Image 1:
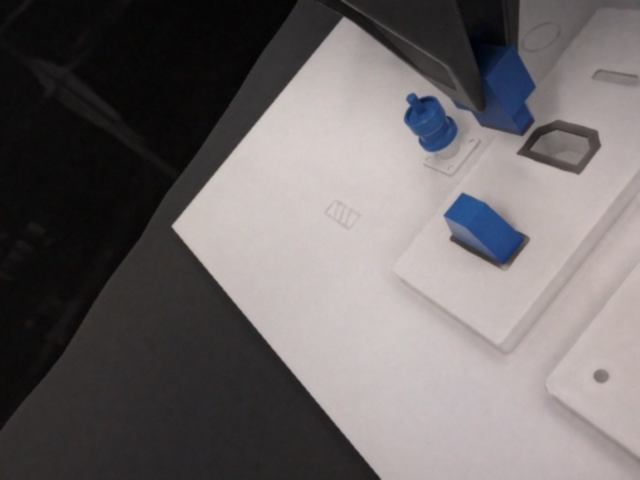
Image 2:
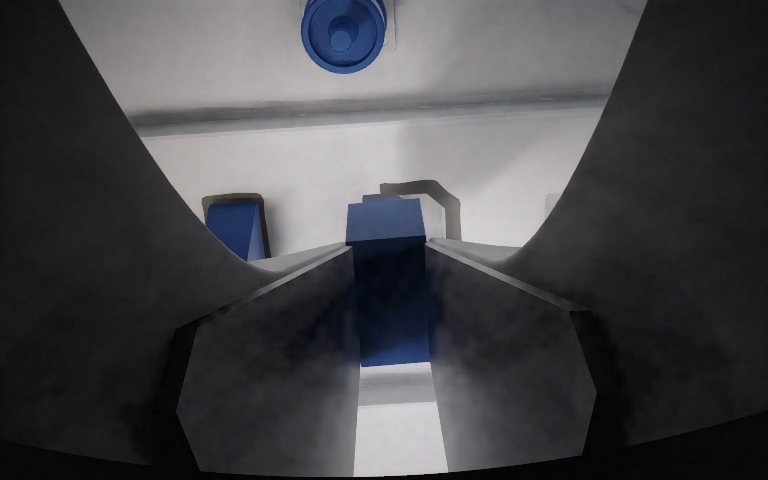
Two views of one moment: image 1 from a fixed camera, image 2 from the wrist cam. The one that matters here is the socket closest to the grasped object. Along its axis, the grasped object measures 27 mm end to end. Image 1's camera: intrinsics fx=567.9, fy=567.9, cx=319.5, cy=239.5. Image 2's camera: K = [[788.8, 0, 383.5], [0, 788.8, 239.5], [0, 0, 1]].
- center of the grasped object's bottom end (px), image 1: [508, 121]
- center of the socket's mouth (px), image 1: [561, 144]
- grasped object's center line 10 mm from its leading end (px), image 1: [495, 98]
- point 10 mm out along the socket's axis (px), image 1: [550, 124]
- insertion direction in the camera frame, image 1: [0.59, 0.50, 0.63]
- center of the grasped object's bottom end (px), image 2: [388, 236]
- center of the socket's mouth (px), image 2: [421, 236]
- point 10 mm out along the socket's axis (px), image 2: [424, 257]
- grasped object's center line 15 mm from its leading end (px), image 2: [390, 271]
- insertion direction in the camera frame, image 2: [-0.01, -0.41, 0.91]
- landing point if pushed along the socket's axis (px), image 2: [387, 203]
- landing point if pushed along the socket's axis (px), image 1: [528, 154]
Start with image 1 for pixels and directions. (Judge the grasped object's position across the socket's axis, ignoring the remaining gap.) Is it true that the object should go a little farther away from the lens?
No
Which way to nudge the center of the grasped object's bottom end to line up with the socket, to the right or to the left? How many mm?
9.5 mm right
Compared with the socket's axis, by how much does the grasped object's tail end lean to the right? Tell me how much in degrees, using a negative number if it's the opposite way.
-1
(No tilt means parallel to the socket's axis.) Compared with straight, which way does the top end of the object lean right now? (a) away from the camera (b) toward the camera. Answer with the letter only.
a
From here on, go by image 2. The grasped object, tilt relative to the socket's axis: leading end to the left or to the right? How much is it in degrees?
1 degree left
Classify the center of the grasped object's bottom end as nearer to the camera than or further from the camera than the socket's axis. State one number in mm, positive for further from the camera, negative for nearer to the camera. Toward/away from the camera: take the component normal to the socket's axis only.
-7.8
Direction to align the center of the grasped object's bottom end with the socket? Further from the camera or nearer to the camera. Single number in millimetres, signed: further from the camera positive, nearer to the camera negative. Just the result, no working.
7.8
